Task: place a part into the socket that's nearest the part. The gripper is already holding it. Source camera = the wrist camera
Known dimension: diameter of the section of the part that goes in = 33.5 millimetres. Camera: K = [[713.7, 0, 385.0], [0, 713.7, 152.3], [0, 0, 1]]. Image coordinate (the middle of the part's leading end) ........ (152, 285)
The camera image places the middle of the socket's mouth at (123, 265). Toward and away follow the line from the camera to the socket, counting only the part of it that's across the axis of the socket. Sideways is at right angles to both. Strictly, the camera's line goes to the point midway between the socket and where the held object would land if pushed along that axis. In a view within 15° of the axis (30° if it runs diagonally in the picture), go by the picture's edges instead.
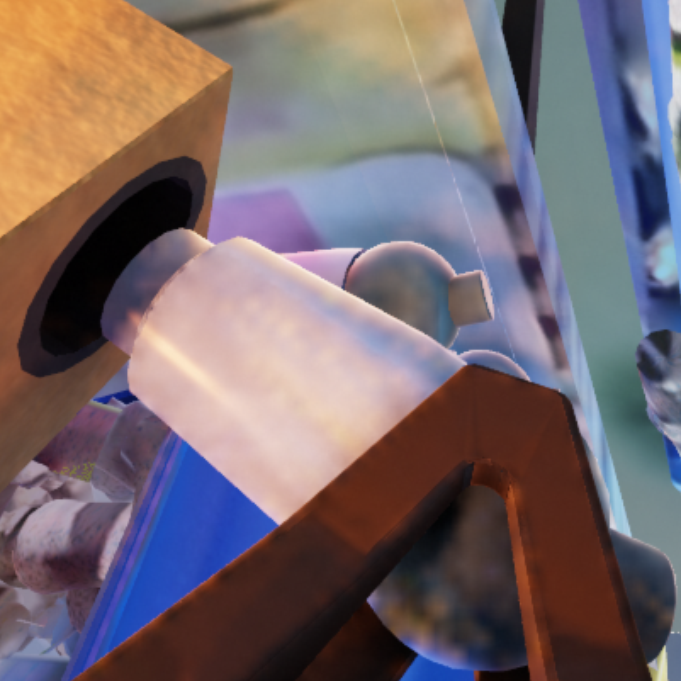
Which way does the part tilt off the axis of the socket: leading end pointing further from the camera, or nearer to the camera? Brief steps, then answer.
If it were straight, the part would be seen about 71° from end-on
It's seen about 63° from end-on
Its back end leans 71 - 63 = 8° nearer to the camera, so its leading end points further from the camera
Answer: Further
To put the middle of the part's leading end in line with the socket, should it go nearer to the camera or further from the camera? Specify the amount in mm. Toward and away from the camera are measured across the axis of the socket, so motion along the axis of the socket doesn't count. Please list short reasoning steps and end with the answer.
Leading end at (152, 285), socket at (123, 265)
Gap along the axis ≈ 5.1 mm
Pushed straight in, it lands at (129, 268)
Its miss has a component of 6.8 px further from the camera
Scale that way ≈ 2.23 px/mm
Offset = 6.8 / 2.23 = 3.0 mm
Answer: 3.0 mm nearer
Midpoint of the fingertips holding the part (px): (499, 458)
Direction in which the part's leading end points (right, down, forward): [-0.84, -0.46, 0.30]
